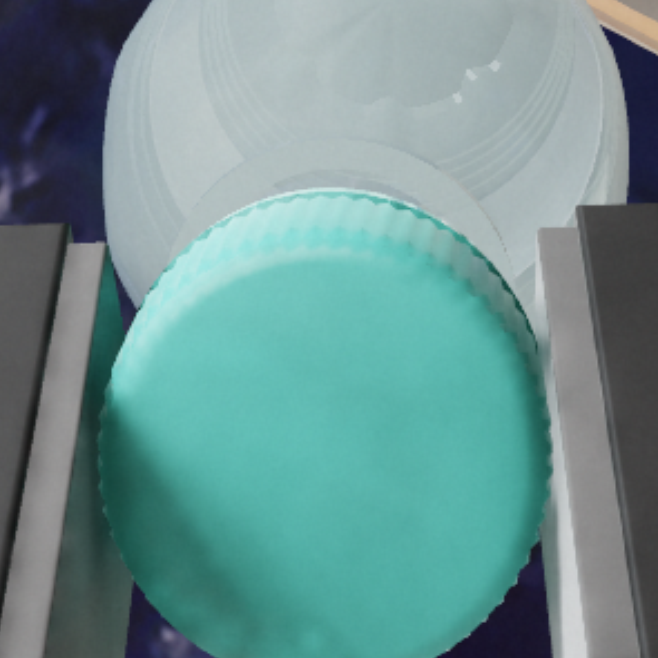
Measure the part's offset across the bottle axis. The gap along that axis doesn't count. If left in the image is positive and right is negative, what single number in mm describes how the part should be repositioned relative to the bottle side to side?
+0.6 mm
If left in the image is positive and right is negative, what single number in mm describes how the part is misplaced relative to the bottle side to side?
-0.6 mm
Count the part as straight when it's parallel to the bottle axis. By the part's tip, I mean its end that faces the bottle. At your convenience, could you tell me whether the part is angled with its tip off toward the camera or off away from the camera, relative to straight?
Away
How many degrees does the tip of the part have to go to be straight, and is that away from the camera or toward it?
6°, toward the camera
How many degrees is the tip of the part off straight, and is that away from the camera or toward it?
6°, away from the camera
